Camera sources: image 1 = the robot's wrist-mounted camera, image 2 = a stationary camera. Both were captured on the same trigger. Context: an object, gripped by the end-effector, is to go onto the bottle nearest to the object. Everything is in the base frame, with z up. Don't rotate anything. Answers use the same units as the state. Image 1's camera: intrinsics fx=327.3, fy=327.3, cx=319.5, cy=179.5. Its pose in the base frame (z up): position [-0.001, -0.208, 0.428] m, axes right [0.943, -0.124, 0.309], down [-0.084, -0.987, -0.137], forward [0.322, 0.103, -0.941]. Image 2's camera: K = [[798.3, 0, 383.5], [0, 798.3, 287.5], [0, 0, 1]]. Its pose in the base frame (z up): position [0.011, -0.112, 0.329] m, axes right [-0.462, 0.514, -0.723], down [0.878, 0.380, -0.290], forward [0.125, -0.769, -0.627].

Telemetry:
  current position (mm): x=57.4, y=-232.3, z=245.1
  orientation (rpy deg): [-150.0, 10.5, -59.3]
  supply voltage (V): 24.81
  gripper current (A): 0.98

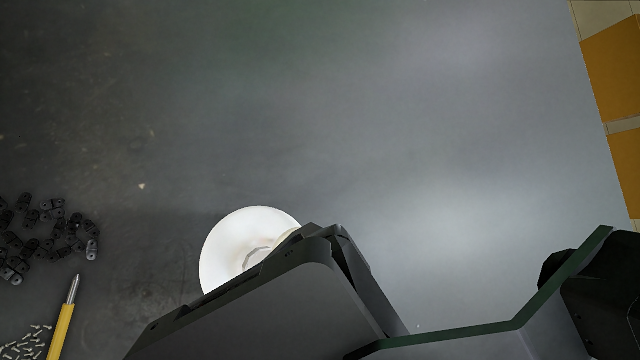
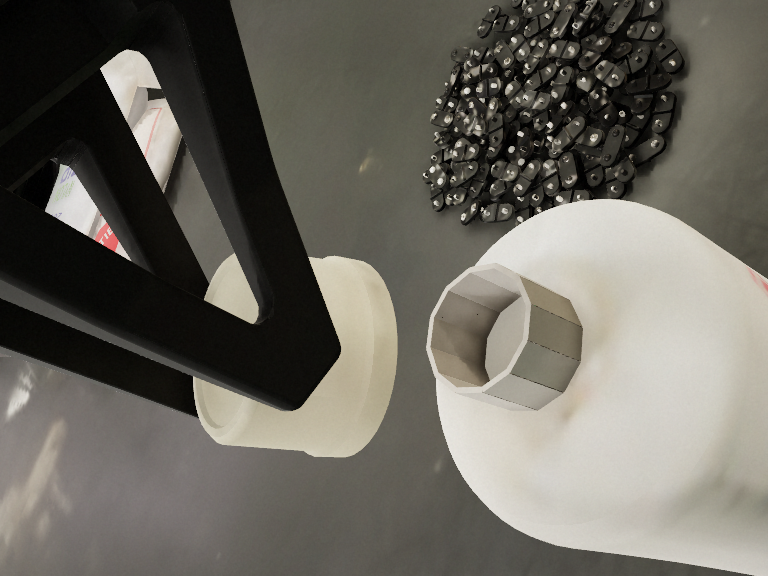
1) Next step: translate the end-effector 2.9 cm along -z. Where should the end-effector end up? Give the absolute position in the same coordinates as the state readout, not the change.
x=57.4, y=-232.3, z=216.1
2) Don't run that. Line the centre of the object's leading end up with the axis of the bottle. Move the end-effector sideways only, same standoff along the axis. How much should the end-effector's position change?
x=-13.9, y=-9.0, z=0.0
